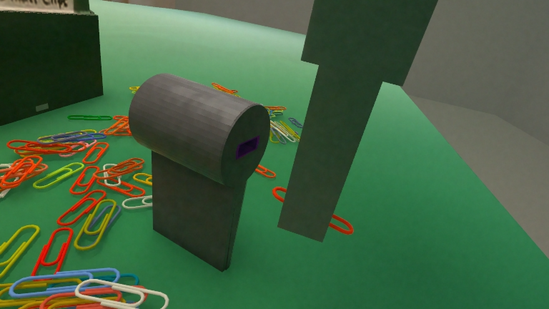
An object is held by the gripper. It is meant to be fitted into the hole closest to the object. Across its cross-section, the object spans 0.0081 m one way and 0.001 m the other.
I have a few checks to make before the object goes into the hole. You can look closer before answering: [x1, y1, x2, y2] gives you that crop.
[180, 60, 400, 280]
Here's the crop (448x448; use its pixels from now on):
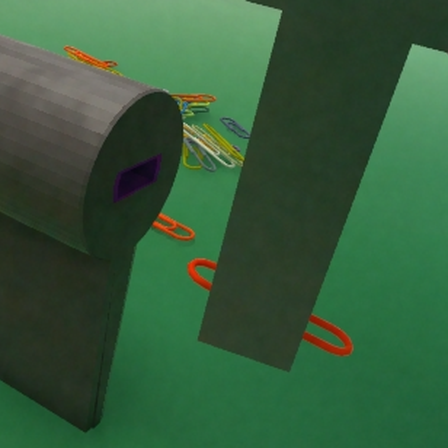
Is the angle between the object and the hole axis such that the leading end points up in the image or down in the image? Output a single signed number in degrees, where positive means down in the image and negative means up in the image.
-3
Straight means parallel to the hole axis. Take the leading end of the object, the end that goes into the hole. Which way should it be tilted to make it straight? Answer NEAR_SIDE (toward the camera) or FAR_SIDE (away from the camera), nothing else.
FAR_SIDE
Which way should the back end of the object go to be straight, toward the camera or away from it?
Toward the camera, by 19°.
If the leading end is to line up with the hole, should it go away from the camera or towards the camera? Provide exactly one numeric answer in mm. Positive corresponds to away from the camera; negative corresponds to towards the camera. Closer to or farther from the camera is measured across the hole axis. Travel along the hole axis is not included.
0
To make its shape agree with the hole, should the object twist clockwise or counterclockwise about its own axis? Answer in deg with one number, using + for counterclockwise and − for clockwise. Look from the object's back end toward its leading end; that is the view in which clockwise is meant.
6
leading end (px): [187, 263]
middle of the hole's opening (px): [138, 177]
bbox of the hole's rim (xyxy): [116, 156, 158, 199]
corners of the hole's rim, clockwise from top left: [120, 174], [158, 156], [154, 180], [116, 199]
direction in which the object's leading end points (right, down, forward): [-0.89, -0.44, 0.06]
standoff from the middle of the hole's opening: 14 mm
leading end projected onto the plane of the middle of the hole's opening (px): [114, 230]
